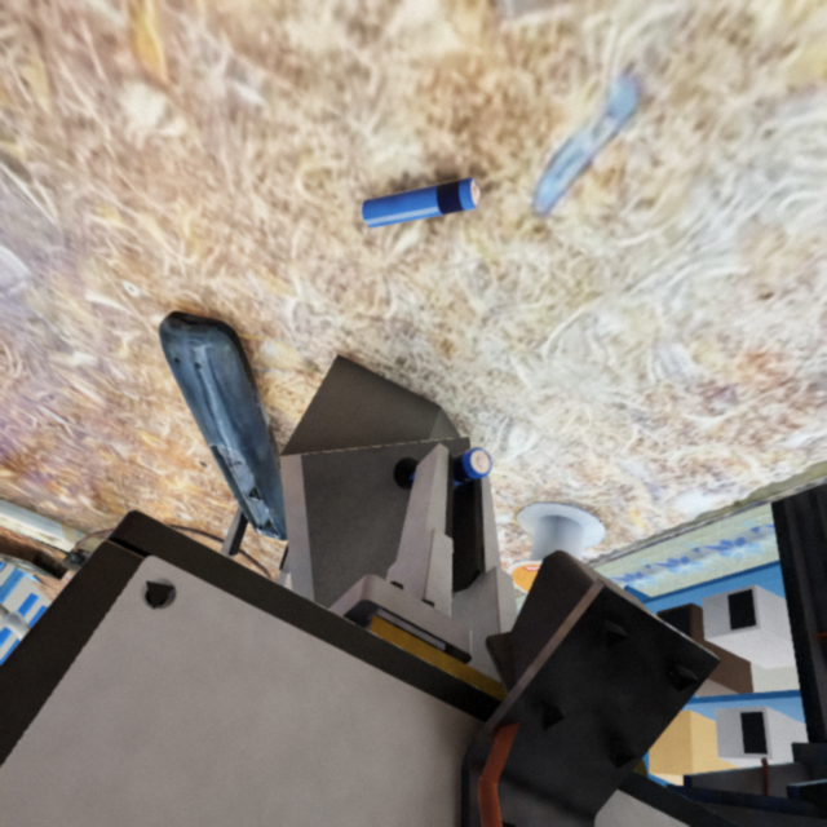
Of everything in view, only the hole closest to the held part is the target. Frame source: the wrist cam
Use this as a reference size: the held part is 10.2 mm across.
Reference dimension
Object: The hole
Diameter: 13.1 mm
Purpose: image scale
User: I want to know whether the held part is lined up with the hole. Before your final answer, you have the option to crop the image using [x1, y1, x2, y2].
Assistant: [360, 400, 490, 530]
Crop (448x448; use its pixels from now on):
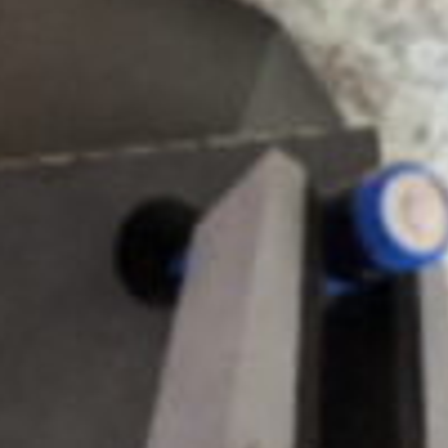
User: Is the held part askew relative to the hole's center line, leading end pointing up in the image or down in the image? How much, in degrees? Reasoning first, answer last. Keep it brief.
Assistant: Leading end at [204, 288]
30 mm back along its center line: [349, 236]
If it were straight, that would be at [340, 297]
The difference has a component of 61.4 px up in the image
At about 10.02 px/mm, that's 61.4 / 10.02 = 6.1 mm
Its rear end leans asin(6.1 / 30) = 12° that way, so its leading end points down in the image
Answer: Down, 12°
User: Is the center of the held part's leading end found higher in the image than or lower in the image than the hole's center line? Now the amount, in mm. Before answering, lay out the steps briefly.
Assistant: Leading end at [204, 288], hole at [166, 253]
Gap along the axis ≈ 4.1 mm
Pushed straight in, it lands at [189, 287]
Its miss has a component of 32.4 px down in the image
Scale that way ≈ 8.61 px/mm
Offset = 32.4 / 8.61 = 3.8 mm
Answer: Lower, 3.8 mm
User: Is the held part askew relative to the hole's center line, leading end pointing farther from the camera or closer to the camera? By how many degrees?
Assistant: Closer, 2°
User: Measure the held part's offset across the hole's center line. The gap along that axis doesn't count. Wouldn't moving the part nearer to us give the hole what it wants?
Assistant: Yes
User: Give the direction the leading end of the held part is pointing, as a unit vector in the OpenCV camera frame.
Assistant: [-0.48, 0.29, 0.83]
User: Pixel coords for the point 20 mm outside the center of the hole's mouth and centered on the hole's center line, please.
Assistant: [247, 256]
